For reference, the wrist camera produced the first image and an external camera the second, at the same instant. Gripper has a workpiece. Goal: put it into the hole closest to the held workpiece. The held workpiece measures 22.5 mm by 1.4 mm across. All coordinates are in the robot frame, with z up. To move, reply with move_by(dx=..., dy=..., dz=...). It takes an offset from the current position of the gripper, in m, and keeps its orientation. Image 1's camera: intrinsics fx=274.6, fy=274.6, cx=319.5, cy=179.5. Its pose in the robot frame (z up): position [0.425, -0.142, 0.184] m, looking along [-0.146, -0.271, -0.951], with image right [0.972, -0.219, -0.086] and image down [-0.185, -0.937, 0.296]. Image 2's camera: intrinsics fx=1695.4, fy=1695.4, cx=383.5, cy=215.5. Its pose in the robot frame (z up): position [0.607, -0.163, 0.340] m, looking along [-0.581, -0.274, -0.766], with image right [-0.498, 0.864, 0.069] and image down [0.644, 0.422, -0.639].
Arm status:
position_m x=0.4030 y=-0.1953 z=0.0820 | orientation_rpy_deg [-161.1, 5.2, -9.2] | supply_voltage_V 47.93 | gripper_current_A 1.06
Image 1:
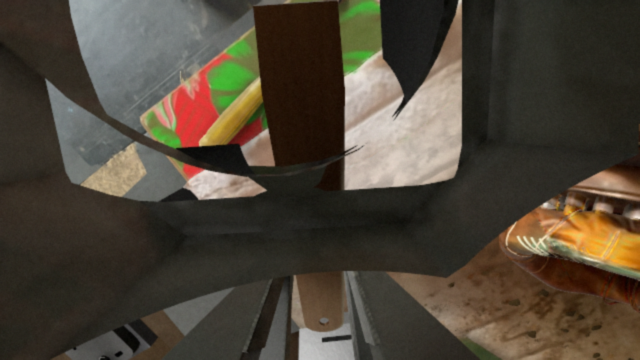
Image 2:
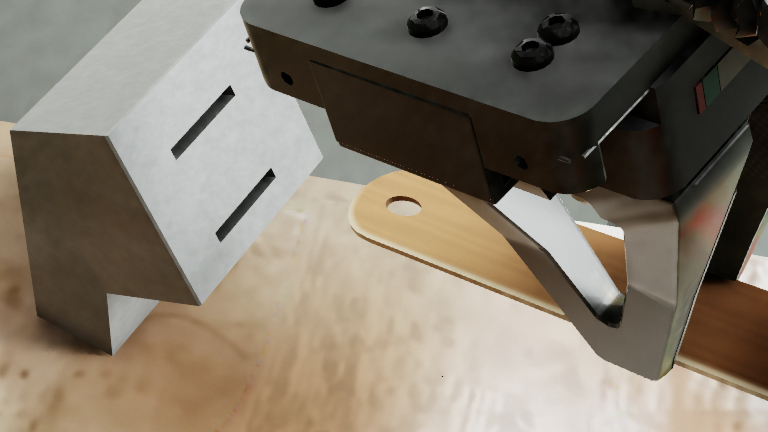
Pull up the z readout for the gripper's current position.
0.0820

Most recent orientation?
[-161.1, 5.2, -9.2]

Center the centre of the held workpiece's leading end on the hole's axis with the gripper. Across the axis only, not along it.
move_by(dx=0.0020, dy=0.0024, dz=-0.0044)
